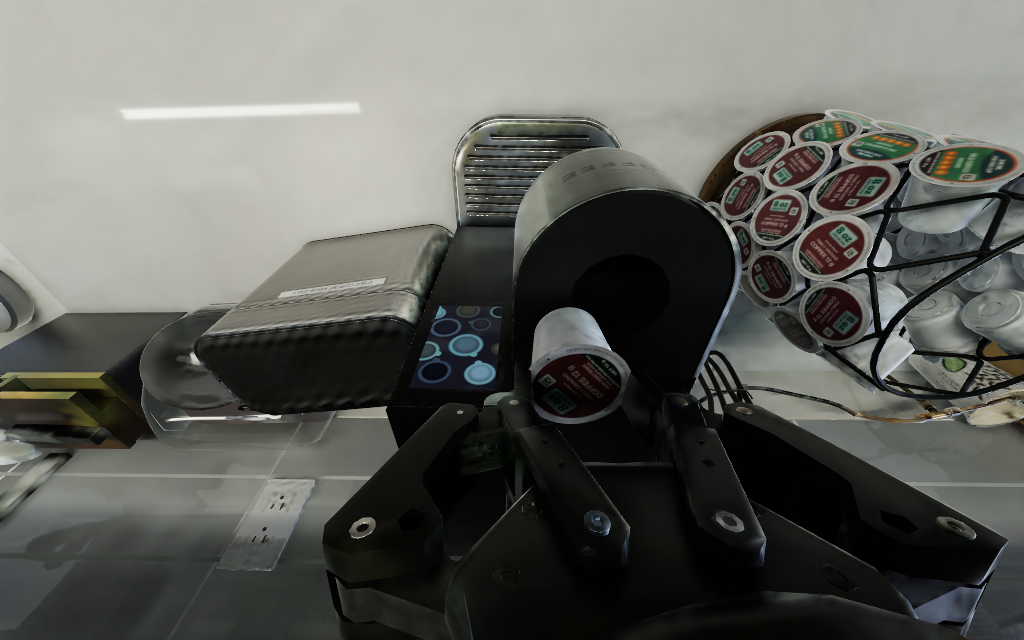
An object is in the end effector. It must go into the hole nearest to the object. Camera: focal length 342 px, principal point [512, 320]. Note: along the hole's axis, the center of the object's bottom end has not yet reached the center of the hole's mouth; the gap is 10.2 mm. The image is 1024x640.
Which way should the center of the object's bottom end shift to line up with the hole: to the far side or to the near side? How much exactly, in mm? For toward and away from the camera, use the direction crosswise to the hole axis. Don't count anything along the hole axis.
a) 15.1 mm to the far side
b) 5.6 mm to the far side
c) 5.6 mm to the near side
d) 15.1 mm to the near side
c
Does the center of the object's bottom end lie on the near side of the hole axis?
No
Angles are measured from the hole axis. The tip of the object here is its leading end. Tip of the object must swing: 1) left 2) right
2
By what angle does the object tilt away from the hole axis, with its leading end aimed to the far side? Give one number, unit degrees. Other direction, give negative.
+3
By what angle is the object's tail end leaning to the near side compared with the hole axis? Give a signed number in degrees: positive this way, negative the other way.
+3
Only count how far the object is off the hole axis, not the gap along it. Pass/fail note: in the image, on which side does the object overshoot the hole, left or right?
Left
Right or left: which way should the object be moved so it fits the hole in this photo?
right
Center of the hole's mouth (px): [618, 299]
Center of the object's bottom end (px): [565, 332]
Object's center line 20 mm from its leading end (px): [569, 354]
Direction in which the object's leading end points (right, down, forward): [0.02, -0.55, 0.84]
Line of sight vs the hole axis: 37°
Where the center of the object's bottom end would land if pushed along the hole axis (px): [563, 321]
